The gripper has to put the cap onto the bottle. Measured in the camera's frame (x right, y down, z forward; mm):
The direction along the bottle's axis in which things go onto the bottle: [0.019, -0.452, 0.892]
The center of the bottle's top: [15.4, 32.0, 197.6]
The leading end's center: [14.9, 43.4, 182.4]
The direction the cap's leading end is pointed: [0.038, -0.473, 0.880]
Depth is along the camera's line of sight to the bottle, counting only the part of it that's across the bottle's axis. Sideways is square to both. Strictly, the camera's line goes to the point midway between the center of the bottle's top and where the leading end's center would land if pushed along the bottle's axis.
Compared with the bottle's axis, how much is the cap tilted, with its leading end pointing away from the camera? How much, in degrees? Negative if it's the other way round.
-1

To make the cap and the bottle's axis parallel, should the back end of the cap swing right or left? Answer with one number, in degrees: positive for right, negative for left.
1

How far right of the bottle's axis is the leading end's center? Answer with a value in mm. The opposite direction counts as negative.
0

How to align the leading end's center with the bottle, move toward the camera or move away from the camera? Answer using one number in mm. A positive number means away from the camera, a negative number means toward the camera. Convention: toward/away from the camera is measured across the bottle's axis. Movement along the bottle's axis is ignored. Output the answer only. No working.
-3
